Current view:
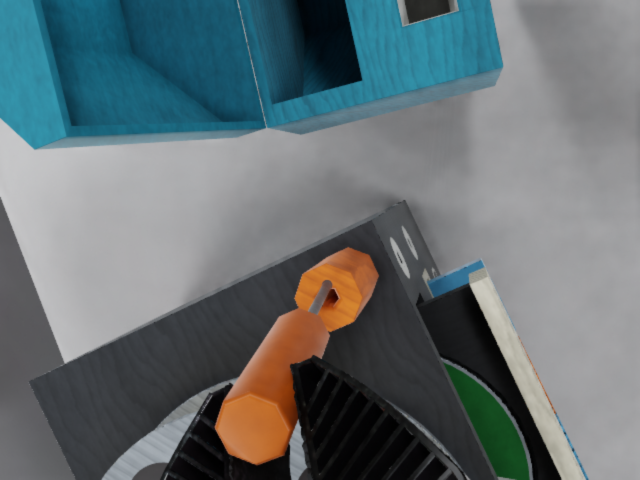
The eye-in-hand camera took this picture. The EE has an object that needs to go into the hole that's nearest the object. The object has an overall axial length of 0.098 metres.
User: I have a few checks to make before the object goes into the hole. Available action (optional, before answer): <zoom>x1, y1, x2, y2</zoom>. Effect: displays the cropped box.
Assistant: <zoom>300, 230, 400, 330</zoom>
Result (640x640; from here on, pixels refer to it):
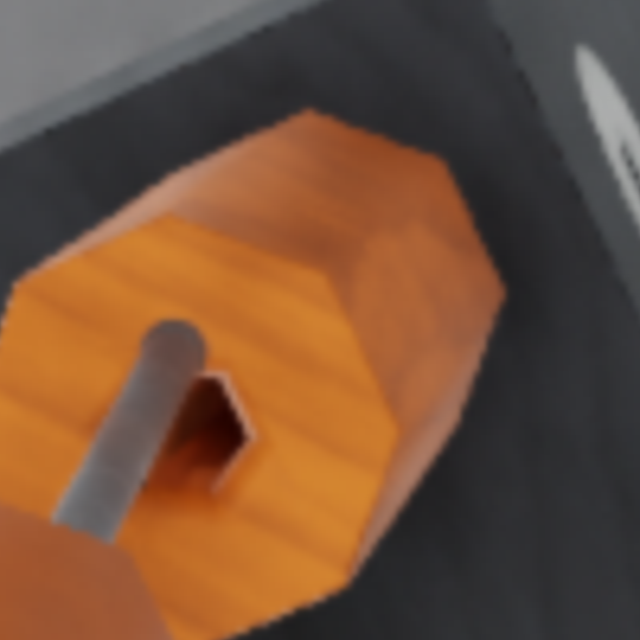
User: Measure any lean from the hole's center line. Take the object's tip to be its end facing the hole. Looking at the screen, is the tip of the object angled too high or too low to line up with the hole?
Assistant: Too high
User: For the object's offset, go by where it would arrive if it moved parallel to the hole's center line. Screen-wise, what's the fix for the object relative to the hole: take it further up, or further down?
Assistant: Take it further down on the screen.
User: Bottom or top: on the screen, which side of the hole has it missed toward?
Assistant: top
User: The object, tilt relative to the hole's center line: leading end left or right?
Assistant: Left
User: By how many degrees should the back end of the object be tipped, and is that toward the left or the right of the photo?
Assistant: 3°, toward the left.
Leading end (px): (178, 343)
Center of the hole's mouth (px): (178, 434)
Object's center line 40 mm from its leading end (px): (45, 602)
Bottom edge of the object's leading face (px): (179, 376)
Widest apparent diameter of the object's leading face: 68 px
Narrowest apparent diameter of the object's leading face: 64 px
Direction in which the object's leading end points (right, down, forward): [0.15, -0.21, 0.97]
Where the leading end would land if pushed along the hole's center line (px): (189, 334)
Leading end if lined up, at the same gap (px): (168, 445)
